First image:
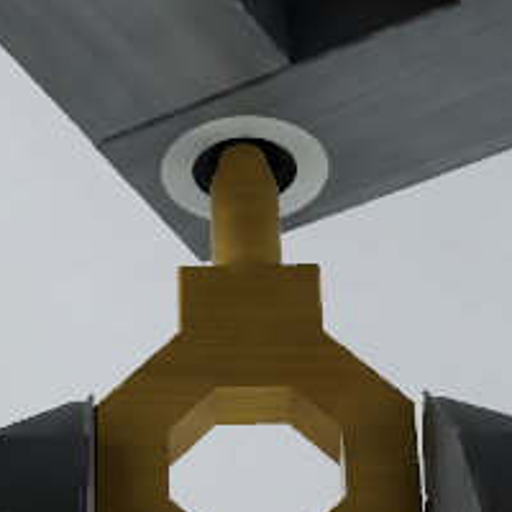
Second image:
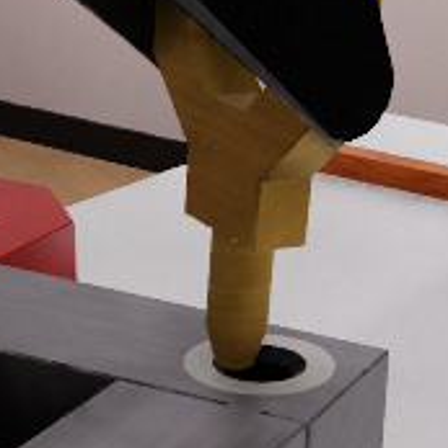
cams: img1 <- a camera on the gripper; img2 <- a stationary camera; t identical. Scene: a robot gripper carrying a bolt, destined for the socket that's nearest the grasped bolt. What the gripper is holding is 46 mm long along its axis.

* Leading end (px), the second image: (233, 363)
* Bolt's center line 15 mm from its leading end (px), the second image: (245, 215)
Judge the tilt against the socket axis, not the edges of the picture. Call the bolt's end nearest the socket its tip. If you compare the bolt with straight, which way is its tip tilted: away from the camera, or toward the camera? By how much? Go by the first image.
Toward the camera, 4 degrees
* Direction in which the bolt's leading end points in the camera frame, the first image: [-0.01, -0.75, 0.67]
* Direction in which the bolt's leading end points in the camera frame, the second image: [-0.12, 0.88, 0.45]
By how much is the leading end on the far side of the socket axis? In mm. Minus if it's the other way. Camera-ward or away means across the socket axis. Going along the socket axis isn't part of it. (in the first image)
-3.3
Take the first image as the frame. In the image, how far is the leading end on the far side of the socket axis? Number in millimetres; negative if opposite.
-3.3
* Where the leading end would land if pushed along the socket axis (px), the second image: (233, 370)
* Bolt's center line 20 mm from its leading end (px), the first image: (250, 348)
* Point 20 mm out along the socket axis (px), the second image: (264, 166)
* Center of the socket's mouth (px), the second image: (259, 363)
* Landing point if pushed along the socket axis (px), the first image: (242, 147)
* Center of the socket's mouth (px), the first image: (244, 170)
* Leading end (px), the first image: (242, 153)
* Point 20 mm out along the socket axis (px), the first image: (254, 355)
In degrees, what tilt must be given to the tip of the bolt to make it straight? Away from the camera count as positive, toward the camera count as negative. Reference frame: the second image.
+2°
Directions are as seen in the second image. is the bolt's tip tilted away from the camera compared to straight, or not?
no
